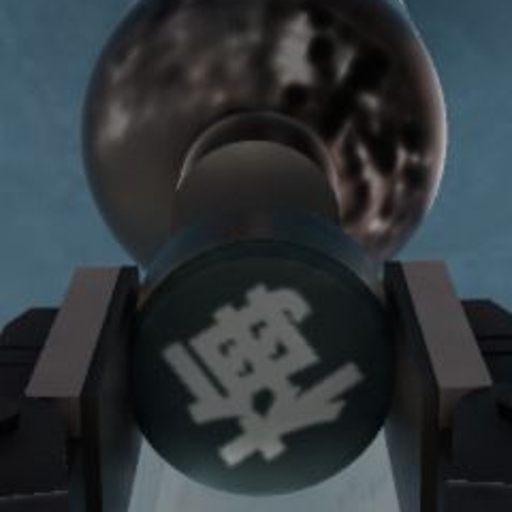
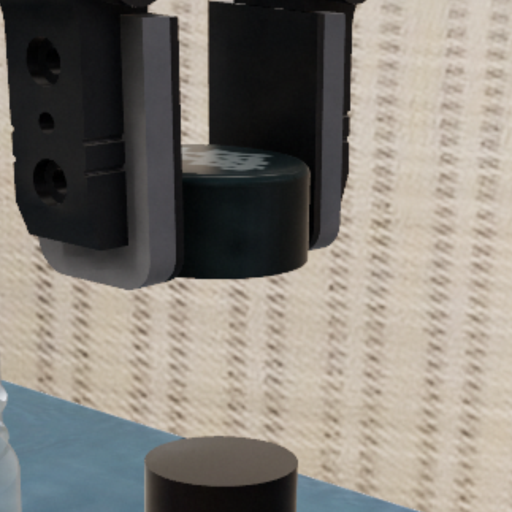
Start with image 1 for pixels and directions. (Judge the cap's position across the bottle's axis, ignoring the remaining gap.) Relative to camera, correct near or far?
Near

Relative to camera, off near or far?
Far

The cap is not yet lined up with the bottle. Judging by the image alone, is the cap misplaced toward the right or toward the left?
Toward the right

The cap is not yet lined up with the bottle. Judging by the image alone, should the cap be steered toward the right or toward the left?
Toward the left

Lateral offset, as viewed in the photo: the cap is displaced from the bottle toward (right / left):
Right
